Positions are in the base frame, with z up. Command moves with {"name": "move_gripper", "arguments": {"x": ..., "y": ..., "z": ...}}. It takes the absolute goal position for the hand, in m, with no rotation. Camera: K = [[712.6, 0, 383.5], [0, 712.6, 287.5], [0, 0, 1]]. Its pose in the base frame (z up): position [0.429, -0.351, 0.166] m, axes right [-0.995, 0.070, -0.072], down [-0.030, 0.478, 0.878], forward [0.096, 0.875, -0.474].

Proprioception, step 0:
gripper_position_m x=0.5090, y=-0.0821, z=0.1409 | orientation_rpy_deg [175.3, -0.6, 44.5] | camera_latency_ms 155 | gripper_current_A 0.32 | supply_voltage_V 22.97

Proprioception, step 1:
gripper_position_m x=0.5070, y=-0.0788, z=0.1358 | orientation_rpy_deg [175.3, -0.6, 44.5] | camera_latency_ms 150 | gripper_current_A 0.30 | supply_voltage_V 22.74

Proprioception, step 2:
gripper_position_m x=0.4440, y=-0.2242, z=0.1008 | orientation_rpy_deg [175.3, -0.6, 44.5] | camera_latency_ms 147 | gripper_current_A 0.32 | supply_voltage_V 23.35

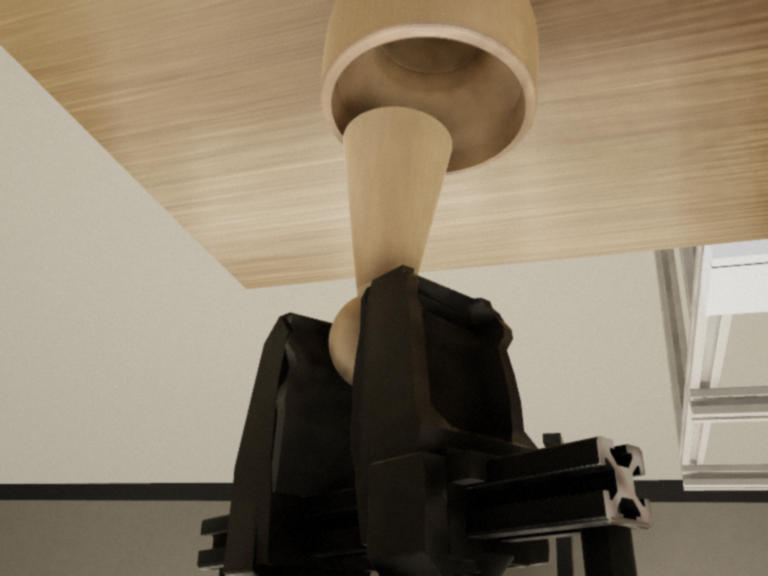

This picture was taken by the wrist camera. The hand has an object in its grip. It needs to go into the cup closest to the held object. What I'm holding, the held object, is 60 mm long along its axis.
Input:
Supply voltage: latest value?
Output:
23.35 V
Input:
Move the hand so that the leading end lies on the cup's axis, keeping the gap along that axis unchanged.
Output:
{"name": "move_gripper", "arguments": {"x": 0.4372, "y": -0.2317, "z": 0.1008}}
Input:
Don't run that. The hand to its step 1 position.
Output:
{"name": "move_gripper", "arguments": {"x": 0.5070, "y": -0.0788, "z": 0.1358}}
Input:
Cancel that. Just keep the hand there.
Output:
{"name": "move_gripper", "arguments": {"x": 0.4440, "y": -0.2242, "z": 0.1008}}
